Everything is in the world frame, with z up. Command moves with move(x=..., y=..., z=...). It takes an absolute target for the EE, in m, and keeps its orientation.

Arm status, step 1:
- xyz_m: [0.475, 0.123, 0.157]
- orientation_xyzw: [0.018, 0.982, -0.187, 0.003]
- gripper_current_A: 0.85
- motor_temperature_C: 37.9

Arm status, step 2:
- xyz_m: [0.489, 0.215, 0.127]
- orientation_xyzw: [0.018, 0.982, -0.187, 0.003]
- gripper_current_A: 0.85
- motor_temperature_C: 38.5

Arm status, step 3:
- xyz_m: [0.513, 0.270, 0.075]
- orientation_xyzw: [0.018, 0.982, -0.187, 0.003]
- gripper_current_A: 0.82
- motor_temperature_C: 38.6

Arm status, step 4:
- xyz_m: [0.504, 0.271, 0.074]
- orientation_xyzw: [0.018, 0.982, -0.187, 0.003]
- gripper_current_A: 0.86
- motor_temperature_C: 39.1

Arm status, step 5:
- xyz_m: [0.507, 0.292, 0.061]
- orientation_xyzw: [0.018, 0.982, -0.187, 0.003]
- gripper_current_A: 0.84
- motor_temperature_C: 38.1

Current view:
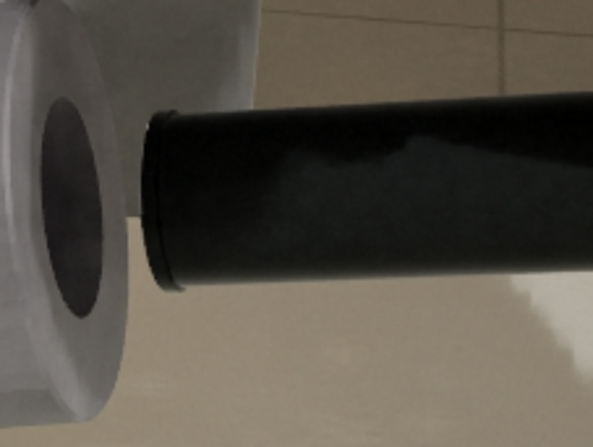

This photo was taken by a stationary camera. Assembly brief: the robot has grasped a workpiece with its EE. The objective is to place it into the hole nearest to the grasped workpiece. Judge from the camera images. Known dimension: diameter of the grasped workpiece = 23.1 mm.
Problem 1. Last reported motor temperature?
38.1 C

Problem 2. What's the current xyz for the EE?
[0.507, 0.292, 0.061]

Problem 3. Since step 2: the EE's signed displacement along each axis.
[0.018, 0.077, -0.066]
